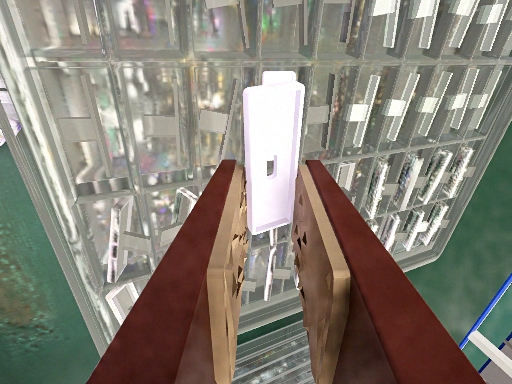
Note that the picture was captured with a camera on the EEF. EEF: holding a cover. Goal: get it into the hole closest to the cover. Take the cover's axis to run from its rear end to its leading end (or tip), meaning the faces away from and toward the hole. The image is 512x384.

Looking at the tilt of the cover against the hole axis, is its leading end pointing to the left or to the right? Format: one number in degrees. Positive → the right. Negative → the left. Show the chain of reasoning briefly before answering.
Leading end at (268, 164)
10 mm back along its center line: (290, 187)
If it were straight, that would be at (290, 184)
The difference has a component of 1.1 px to the right
At about 4.43 px/mm, that's 1.1 / 4.43 = 0.2 mm
Its rear end leans asin(0.2 / 10) = 1° that way, so its leading end points to the left
So: -1
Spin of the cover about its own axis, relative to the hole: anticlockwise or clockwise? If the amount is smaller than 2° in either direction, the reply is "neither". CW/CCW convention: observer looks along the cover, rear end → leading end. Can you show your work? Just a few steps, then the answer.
Across its leading end, its midline runs from (244, 170) to (291, 158)
Matched to the hole, that would run from (244, 168) to (291, 160)
So it's rolled about 5° anticlockwise
So: Anticlockwise
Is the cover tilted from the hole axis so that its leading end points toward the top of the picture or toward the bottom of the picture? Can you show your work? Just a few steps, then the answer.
Leading end at (268, 164)
10 mm back along its center line: (290, 187)
If it were straight, that would be at (290, 184)
The difference has a component of 2.7 px toward the bottom of the picture
At about 4.24 px/mm, that's 2.7 / 4.24 = 0.6 mm
Its rear end leans asin(0.6 / 10) = 3° that way, so its leading end points toward the top of the picture
So: Up
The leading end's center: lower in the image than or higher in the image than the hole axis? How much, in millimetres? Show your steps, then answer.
Leading end at (268, 164), hole at (227, 126)
Gap along the axis ≈ 45.0 mm
Pushed straight in, it lands at (214, 111)
Its miss has a component of 16.0 px toward the top of the picture
Scale that way ≈ 2.71 px/mm
Offset = 16.0 / 2.71 = 5.9 mm
So: Higher, 5.9 mm
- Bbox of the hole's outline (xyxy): [195, 66, 256, 179]
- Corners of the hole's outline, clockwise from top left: (195, 66), (256, 66), (251, 171), (202, 179)
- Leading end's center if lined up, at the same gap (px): (284, 182)
